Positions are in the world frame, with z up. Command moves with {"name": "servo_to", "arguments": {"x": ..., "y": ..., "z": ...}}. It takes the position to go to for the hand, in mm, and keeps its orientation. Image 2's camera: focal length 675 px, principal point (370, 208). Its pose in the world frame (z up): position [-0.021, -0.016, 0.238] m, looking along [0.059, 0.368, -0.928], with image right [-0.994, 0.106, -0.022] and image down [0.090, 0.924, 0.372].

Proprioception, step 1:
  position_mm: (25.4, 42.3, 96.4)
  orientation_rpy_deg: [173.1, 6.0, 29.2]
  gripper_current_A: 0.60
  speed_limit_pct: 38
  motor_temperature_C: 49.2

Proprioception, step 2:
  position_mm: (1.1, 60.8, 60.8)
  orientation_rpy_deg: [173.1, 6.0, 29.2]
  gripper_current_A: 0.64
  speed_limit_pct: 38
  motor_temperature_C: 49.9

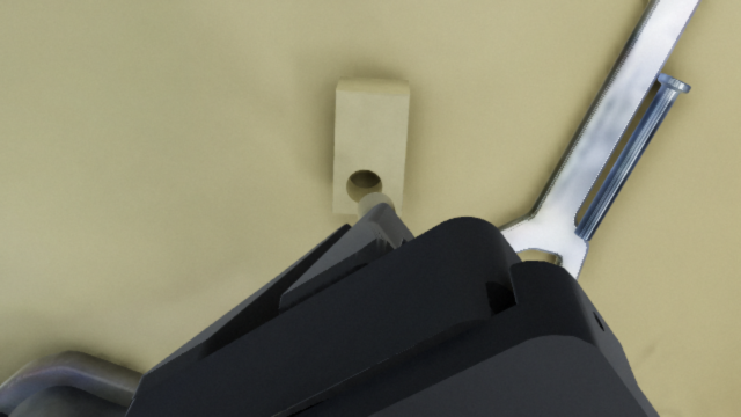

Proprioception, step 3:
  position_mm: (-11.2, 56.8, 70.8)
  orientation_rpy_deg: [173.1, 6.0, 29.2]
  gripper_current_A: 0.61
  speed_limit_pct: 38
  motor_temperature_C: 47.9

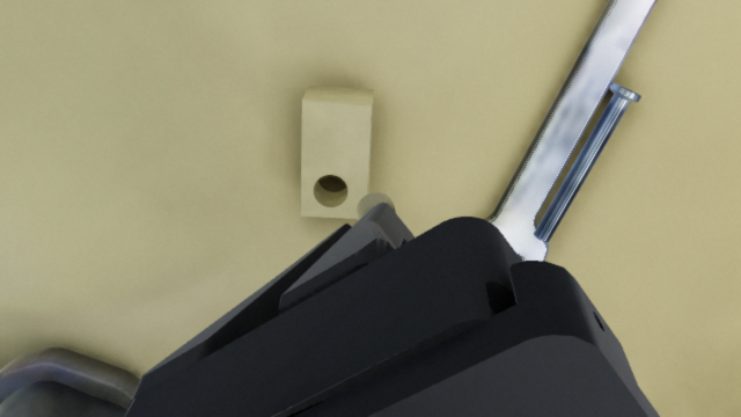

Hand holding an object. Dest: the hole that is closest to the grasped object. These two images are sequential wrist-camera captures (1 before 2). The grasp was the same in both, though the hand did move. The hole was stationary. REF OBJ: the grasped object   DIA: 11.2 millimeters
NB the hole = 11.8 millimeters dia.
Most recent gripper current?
0.61 A
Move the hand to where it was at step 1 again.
{"name": "servo_to", "arguments": {"x": 25.4, "y": 42.3, "z": 96.4}}
